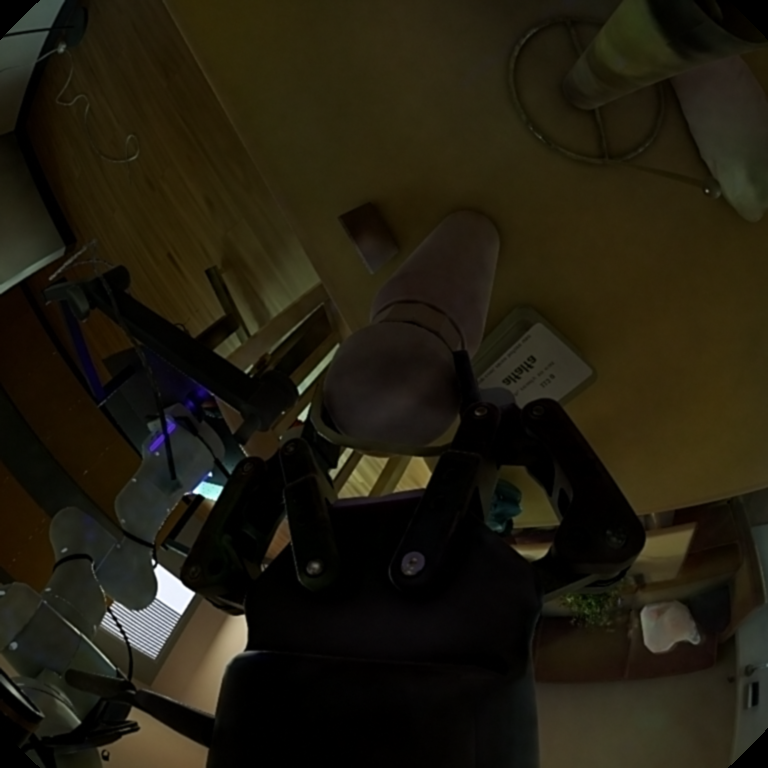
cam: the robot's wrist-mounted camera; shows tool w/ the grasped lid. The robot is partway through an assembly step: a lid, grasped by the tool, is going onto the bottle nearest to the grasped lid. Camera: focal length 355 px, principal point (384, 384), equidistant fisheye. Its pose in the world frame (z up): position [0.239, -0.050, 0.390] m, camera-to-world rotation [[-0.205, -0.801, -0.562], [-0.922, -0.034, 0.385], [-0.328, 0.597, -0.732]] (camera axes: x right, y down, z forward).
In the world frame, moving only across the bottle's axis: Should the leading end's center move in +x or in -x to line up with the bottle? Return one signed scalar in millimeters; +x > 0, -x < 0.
-4
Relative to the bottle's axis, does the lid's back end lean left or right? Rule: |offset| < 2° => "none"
Right
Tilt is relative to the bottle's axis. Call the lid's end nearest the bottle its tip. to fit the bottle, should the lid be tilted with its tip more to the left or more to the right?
right
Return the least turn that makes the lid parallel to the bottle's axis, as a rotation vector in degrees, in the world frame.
[-16, -1, 0]
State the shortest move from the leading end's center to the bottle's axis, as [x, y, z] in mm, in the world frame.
[-4.4, 1.0, 0.0]
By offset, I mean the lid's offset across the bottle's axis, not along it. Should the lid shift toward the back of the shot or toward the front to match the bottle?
Toward the back
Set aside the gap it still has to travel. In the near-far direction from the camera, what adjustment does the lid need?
Move it farther from the camera.
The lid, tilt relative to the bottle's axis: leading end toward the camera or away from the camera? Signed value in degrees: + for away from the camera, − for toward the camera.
10
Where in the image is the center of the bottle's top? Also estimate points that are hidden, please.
(405, 363)
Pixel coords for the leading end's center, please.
(393, 380)
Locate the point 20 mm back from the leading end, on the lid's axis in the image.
(391, 407)
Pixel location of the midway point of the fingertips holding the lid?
(395, 375)
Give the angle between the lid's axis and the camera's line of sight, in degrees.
34
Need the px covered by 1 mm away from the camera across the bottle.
1.5
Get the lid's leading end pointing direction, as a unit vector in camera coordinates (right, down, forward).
[0.06, -0.57, 0.82]
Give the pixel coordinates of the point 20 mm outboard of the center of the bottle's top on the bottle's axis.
(393, 387)
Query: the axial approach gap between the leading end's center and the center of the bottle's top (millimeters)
20
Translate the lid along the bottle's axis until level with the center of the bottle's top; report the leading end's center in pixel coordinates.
(406, 356)
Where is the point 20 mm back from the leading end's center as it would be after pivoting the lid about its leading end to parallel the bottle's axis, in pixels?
(378, 408)
